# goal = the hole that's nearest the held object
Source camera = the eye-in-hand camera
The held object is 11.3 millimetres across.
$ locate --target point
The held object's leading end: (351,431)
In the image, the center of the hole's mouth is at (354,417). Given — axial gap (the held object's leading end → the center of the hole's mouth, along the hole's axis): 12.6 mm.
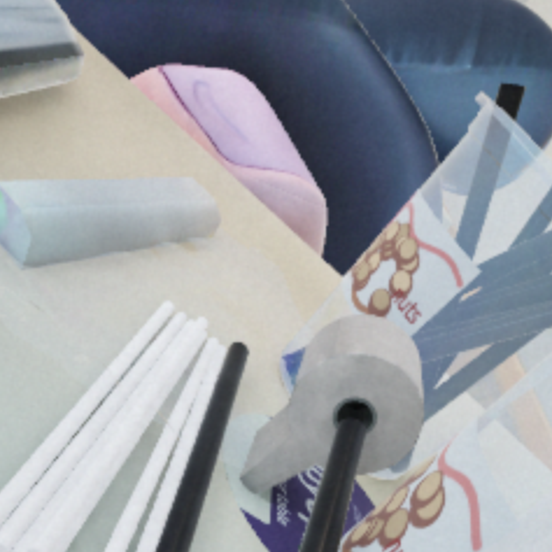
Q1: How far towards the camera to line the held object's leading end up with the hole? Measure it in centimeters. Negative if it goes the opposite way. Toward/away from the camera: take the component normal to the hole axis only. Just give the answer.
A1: -0.02

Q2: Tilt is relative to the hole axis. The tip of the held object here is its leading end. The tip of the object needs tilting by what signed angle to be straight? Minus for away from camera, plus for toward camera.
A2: -4°

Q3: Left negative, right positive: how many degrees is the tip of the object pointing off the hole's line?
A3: 4°

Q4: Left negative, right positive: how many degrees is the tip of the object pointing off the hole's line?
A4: 4°

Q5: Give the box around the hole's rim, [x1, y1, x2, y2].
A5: [336, 401, 372, 433]

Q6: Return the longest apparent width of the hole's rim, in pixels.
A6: 36 px

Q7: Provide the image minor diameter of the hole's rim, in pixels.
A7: 32 px

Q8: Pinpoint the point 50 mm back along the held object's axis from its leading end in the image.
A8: (330,509)

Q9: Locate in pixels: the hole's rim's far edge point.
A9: (352,433)

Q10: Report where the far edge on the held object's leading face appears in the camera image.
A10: (349,444)

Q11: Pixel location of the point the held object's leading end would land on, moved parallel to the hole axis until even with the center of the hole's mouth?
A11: (352,416)

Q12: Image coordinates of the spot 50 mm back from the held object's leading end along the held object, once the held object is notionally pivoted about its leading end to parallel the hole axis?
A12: (342,500)
